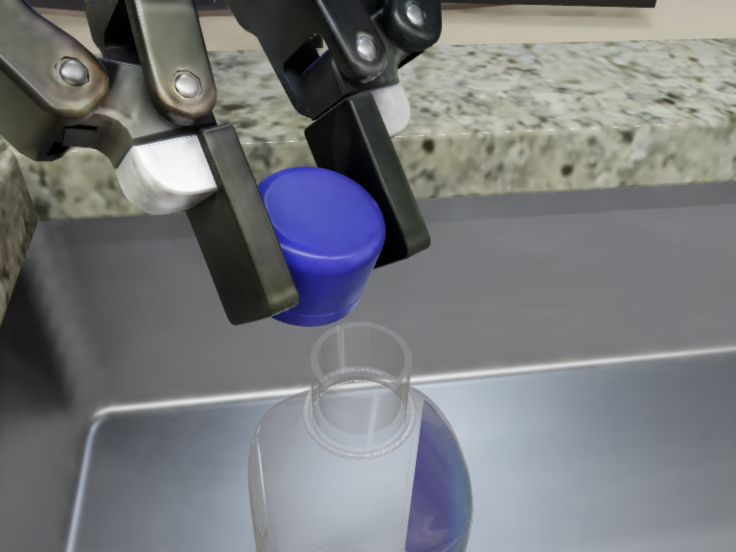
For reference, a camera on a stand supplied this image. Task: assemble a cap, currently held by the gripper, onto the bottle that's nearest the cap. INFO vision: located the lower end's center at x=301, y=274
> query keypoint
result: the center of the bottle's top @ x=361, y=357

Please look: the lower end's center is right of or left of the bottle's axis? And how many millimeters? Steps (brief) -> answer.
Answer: Lower end at x=301, y=274, bottle at x=361, y=357
Gap along the axis ≈ 21.2 mm
Pushed straight on, it lands at x=303, y=337
Its miss has a component of 58.2 px left
Scale that way ≈ 3.98 px/mm
Offset = 58.2 / 3.98 = 14.6 mm
So: Left, 14.6 mm

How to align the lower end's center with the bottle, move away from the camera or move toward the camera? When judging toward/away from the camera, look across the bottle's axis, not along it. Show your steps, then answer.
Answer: Lower end at x=301, y=274, bottle at x=361, y=357
Gap along the axis ≈ 21.2 mm
Pushed straight on, it lands at x=303, y=337
Its miss has a component of 20.2 px away from the camera
Scale that way ≈ 2.93 px/mm
Offset = 20.2 / 2.93 = 6.9 mm
So: Toward

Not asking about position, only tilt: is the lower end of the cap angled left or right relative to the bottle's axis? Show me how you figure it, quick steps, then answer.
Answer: Lower end at x=301, y=274
20 mm back along its center line: x=318, y=215
If it were straight, that would be at x=298, y=204
The difference has a component of 20.3 px right
At about 4.7 px/mm, that's 20.3 / 4.7 = 4.3 mm
Its rear end leans asin(4.3 / 20) = 12° that way, so its lower end points left
So: Left

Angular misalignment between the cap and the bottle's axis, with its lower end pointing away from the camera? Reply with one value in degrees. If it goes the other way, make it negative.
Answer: 9

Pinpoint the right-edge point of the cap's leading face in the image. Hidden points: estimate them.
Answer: x=362, y=283

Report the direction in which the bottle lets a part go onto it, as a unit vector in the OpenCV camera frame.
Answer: [-0.04, 0.75, 0.66]

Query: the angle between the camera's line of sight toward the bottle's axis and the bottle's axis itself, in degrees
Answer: 42°
